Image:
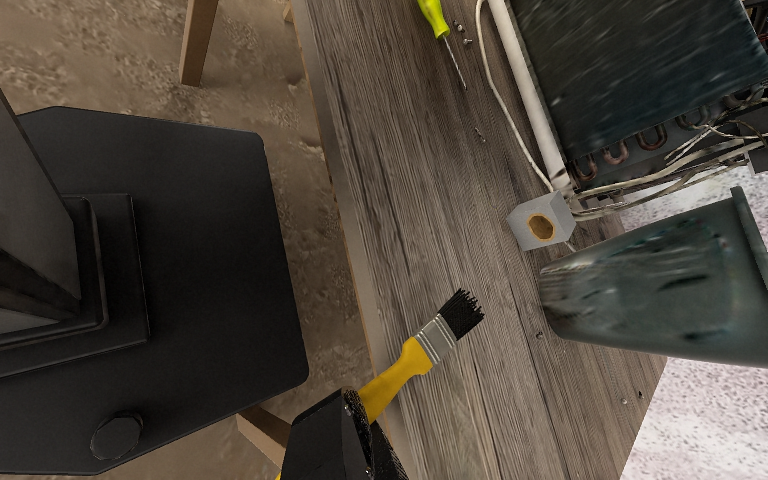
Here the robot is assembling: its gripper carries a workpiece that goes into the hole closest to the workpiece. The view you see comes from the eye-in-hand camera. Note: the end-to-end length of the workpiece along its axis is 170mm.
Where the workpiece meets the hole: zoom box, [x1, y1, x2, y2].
[330, 120, 630, 420]
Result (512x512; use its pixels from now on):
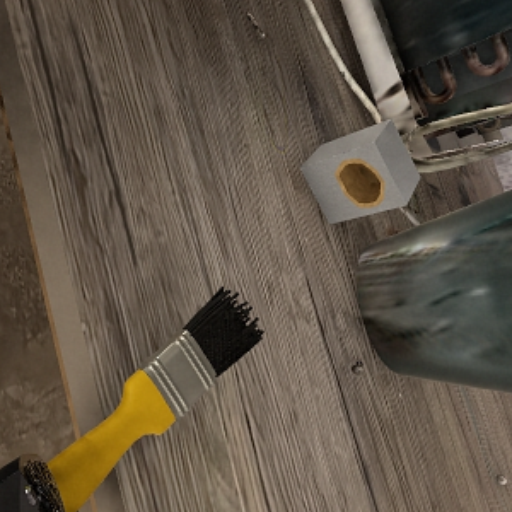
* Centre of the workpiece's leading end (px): (243,311)

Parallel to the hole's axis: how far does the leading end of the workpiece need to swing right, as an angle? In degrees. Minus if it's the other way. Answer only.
-11

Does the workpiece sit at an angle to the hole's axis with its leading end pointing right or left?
Right
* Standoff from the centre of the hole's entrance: 176 mm
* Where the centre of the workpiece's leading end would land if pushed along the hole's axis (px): (353,163)

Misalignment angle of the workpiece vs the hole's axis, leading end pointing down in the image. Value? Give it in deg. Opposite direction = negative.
-10

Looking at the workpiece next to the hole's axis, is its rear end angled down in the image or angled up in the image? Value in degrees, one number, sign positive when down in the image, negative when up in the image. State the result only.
10
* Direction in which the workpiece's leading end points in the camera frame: [0.74, -0.51, 0.44]
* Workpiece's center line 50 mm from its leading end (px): (168,383)
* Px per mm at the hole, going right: 1.6
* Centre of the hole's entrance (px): (361,182)

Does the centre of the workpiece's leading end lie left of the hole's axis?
Yes

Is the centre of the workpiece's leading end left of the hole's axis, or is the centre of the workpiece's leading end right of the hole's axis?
Left
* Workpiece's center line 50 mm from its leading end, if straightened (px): (188,383)

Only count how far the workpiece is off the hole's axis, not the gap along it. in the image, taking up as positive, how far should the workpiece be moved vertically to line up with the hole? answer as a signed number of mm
-12 mm

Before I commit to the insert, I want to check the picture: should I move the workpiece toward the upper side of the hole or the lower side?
Move it toward the lower side in the picture.
